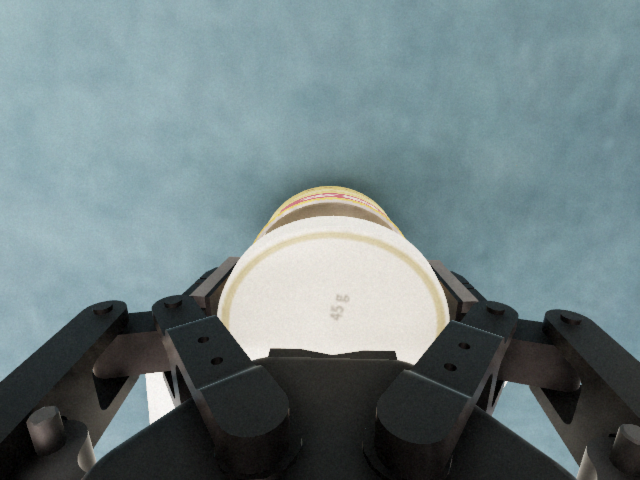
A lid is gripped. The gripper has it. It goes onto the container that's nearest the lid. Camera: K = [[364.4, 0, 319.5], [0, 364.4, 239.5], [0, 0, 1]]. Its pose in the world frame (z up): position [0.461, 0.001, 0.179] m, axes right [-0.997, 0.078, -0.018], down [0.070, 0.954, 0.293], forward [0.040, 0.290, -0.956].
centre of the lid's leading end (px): [332, 317]
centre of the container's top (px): [330, 282]
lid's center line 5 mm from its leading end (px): [332, 326]
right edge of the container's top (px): [416, 280]
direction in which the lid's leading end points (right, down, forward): [0.03, -0.41, 0.91]
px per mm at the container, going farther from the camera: 2.2
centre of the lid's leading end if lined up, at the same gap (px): [330, 314]
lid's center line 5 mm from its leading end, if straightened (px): [332, 324]
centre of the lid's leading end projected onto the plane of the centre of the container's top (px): [331, 284]
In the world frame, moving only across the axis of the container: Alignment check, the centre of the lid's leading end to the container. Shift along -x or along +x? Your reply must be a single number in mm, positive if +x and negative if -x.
+0.4
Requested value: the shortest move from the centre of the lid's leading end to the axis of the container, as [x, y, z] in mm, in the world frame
[0.4, -1.0, 0.0]
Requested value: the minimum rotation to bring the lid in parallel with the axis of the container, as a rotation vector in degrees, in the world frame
[7, -1, 0]
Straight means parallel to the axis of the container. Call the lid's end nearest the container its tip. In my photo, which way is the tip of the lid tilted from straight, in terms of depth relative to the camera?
Toward the camera
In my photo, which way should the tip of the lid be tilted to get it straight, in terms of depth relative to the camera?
Away from the camera
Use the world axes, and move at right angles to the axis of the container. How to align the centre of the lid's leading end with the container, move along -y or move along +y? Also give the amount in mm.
1.0 mm -y
